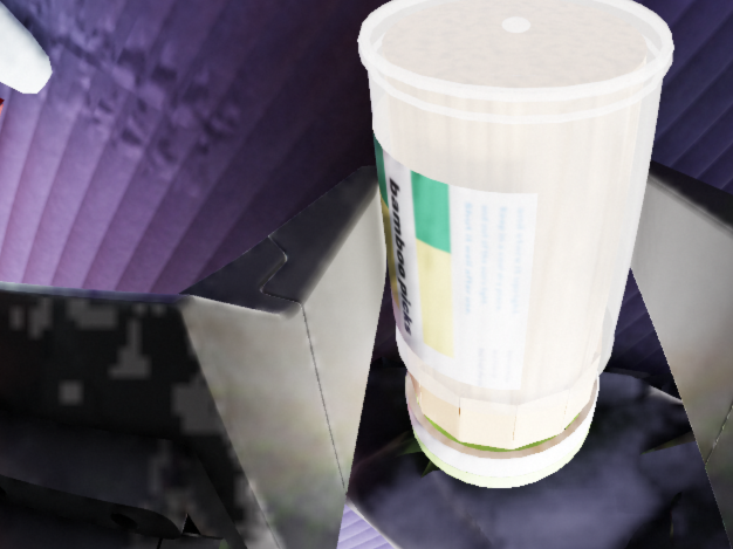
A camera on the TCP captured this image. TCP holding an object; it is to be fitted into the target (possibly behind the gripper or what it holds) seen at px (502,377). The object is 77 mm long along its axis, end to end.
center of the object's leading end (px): (502, 371)
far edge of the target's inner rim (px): (503, 313)
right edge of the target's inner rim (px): (589, 375)
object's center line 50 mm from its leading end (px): (512, 180)
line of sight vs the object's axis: 37°
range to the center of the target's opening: 14.2 cm
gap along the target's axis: 9.4 mm
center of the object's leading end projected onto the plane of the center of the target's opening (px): (501, 395)
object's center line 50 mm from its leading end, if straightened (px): (503, 181)

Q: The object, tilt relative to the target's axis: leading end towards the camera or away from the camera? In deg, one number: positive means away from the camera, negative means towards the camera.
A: 0

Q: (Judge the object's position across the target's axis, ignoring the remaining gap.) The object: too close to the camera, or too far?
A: Too close

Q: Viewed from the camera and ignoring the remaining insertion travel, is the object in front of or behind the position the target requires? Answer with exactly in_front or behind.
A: in_front
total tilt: 2°
